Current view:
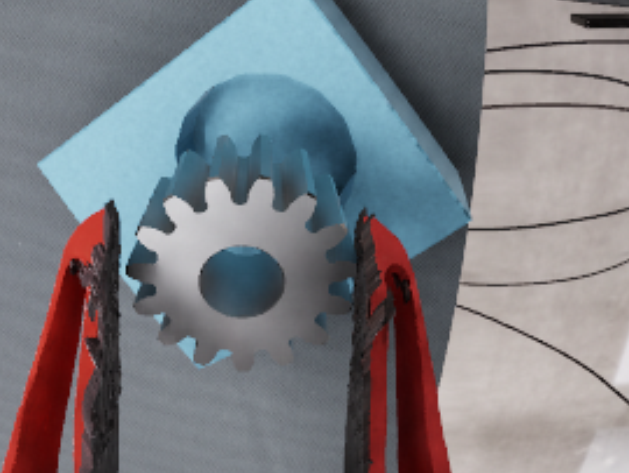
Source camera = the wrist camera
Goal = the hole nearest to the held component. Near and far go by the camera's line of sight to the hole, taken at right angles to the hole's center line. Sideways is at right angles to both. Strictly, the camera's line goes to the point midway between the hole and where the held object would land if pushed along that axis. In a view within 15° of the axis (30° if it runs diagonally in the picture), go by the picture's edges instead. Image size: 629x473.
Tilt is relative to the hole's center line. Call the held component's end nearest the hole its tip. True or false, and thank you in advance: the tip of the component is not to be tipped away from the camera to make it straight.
True

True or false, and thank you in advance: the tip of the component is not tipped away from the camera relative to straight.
False

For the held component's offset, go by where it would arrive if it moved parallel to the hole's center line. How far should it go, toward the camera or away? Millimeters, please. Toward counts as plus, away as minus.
+7.8 mm

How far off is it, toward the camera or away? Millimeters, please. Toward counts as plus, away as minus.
-7.8 mm

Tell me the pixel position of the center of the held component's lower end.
(245, 224)

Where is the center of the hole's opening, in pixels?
(263, 163)

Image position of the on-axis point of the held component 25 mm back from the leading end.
(241, 281)

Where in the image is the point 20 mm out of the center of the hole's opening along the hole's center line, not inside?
(246, 193)

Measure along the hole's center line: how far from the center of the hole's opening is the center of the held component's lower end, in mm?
17.5 mm

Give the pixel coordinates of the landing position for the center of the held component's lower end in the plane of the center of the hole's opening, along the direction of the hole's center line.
(261, 195)

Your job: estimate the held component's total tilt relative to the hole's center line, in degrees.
11°
